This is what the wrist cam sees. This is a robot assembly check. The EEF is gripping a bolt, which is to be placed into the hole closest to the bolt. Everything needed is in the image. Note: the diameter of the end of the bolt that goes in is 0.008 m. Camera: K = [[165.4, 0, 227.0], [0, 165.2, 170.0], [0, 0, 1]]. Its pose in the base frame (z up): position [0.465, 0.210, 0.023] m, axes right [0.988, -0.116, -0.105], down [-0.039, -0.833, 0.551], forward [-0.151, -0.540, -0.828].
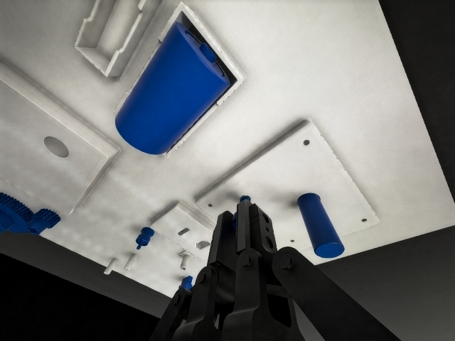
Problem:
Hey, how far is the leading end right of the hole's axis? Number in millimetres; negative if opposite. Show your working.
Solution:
Leading end at (245, 200), hole at (245, 199)
Gap along the axis ≈ 0.9 mm
Pushed straight in, it lands at (245, 199)
Its miss has a component of 0.2 px right
Scale that way ≈ 1.22 px/mm
Offset = 0.2 / 1.22 = 0.2 mm
Answer: 0.2
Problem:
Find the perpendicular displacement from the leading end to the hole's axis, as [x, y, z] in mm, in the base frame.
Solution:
[-0.2, 0.1, 0.0]
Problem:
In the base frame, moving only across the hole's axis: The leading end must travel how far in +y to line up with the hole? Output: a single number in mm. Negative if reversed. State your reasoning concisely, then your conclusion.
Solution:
Move right ≈ -0.2 mm, along [1.00, -0.07, 0.00]
Move away from the camera ≈ -0.1 mm, along [-0.07, -1.00, 0.00]
y: -0.2 × -0.07 + -0.1 × -1.0 = 0.1 mm
Answer: 0.1
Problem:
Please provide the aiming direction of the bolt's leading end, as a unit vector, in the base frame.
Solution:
[0.08, -0.14, -0.99]
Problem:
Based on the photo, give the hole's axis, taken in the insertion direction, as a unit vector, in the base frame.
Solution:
[0.00, 0.00, -1.00]
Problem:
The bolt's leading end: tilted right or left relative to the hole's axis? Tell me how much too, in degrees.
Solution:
Unclear from this view: probably between 25° left and 10° right. I'd look again from closer, or from another side.
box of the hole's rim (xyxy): [239, 195, 250, 203]
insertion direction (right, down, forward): [0.10, -0.55, 0.83]
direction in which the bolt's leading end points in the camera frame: [0.20, -0.43, 0.88]
